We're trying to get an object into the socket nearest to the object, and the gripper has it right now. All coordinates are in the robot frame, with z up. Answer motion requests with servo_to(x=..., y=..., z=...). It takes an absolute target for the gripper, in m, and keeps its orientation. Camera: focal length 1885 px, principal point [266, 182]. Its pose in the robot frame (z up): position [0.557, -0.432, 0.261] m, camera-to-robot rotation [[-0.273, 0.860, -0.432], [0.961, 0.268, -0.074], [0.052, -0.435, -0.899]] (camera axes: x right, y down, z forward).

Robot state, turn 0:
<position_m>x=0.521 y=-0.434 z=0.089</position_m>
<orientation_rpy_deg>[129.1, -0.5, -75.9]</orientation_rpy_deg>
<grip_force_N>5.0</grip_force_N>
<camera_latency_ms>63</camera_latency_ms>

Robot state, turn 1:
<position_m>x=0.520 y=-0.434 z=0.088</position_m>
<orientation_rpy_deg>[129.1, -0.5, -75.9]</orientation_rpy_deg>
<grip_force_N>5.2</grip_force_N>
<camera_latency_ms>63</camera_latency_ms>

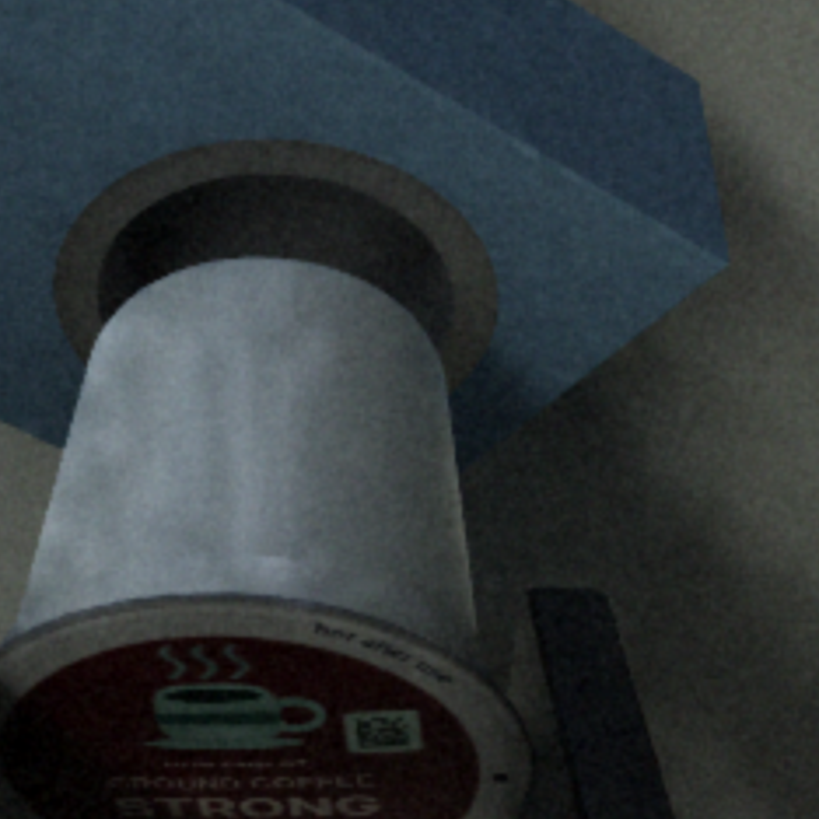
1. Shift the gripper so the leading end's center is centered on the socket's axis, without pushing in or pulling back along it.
servo_to(x=0.522, y=-0.433, z=0.082)
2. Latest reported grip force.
5.2 N
